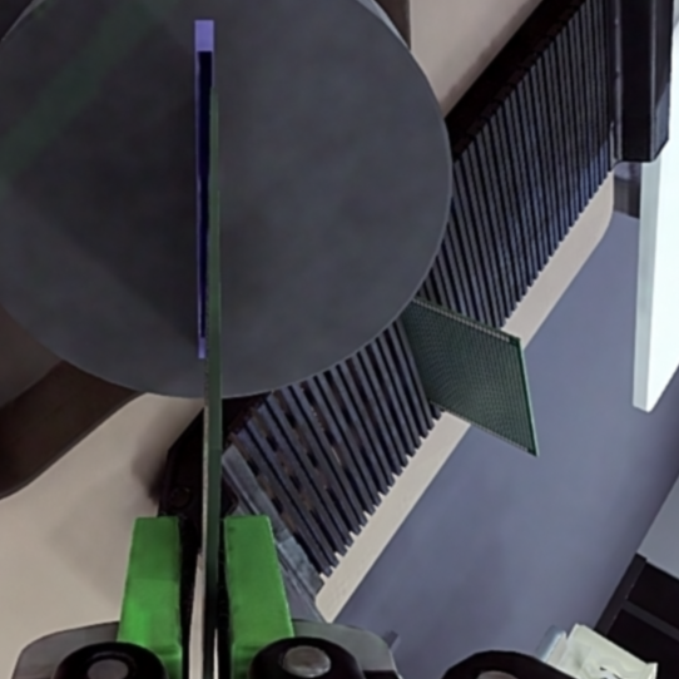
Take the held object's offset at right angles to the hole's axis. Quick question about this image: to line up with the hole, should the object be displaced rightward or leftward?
It should be displaced leftward.
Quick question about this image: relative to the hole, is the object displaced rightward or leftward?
It's displaced rightward.
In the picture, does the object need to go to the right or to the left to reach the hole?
It needs to go to the left.
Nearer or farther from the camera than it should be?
farther
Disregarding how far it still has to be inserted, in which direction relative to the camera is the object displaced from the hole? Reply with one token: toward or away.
away
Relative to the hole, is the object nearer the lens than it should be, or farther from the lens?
Farther
